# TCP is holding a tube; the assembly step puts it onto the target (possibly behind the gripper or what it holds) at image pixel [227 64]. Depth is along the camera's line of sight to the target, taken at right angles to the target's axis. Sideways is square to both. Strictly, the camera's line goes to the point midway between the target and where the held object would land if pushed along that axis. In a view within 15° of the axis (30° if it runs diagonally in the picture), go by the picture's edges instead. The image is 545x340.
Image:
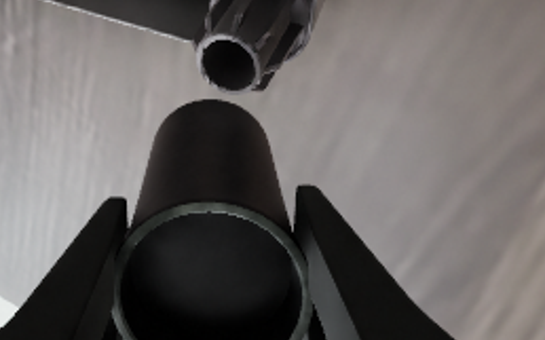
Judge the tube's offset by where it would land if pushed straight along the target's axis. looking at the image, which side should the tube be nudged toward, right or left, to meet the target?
left
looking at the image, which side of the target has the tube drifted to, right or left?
right
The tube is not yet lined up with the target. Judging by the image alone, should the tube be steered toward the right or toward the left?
Toward the left
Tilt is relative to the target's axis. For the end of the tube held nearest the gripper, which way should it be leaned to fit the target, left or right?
left
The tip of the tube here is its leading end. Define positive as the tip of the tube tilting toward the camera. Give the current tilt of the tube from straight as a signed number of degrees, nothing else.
-19
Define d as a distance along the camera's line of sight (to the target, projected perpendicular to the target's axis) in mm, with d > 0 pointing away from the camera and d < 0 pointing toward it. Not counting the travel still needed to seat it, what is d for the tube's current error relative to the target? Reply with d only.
11
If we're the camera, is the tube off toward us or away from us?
away from us
